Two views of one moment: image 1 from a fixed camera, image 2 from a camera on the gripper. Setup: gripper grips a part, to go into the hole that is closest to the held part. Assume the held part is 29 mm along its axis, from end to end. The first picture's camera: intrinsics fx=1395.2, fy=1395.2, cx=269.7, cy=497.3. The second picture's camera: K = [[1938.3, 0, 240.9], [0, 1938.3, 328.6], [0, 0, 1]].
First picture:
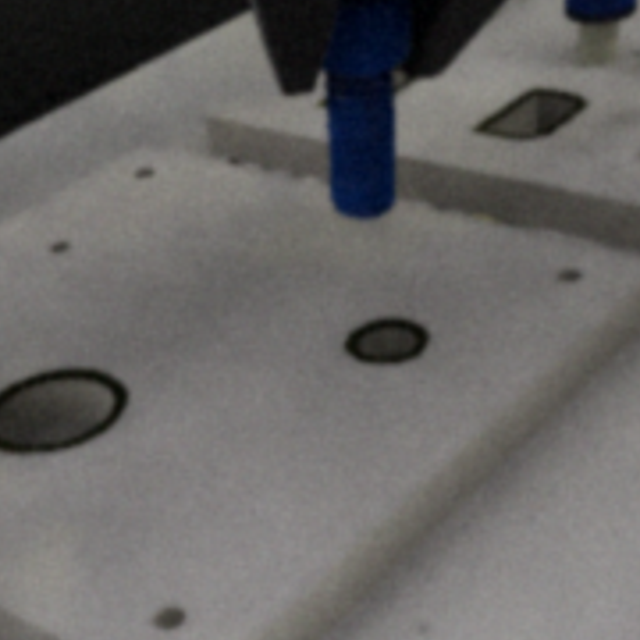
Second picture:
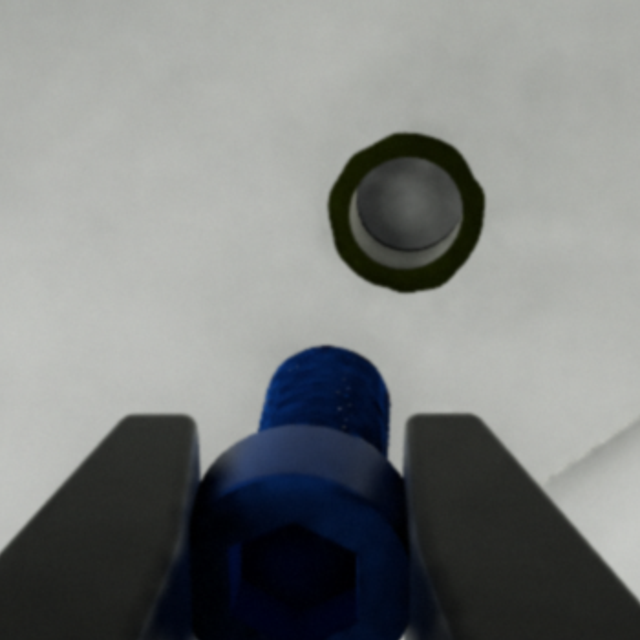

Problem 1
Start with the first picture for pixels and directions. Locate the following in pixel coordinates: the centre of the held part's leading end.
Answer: [363, 202]
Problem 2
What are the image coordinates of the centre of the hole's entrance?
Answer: [387, 341]
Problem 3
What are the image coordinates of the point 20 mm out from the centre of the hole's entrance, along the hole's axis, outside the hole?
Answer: [376, 215]
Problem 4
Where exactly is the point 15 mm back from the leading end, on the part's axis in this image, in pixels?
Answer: [359, 94]
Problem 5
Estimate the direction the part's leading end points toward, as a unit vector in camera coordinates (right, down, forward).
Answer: [0.08, 0.73, 0.68]
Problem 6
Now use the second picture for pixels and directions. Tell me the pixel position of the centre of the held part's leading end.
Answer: [328, 400]
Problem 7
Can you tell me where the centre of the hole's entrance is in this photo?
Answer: [405, 214]
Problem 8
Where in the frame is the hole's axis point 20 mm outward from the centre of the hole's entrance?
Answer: [393, 258]
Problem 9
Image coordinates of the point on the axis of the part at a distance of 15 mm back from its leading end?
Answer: [312, 489]
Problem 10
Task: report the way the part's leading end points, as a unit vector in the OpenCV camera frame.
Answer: [0.10, -0.32, 0.94]
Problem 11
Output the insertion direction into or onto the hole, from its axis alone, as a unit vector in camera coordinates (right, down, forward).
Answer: [0.12, -0.21, 0.97]
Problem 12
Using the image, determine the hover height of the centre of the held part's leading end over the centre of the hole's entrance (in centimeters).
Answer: 2.65 cm
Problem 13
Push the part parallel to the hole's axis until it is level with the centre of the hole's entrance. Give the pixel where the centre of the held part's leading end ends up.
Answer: [355, 319]
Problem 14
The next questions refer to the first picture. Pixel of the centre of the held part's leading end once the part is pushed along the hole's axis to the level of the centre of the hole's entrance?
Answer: [378, 376]
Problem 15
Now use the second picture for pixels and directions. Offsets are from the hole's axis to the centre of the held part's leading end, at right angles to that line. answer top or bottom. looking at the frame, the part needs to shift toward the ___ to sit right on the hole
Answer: top
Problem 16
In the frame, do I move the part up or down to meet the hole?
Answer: up
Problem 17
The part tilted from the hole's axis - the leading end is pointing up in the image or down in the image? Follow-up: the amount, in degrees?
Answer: Up, 6 degrees
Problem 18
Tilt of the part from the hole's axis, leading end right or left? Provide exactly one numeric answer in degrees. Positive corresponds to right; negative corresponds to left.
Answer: -1
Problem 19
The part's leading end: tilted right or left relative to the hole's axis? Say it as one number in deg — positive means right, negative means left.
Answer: -1
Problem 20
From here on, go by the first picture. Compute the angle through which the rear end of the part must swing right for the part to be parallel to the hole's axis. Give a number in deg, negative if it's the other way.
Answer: -3
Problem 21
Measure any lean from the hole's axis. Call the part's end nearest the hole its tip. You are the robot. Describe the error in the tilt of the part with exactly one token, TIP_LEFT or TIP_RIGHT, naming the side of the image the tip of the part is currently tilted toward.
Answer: TIP_LEFT
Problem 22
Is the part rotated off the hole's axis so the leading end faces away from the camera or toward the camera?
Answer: Away
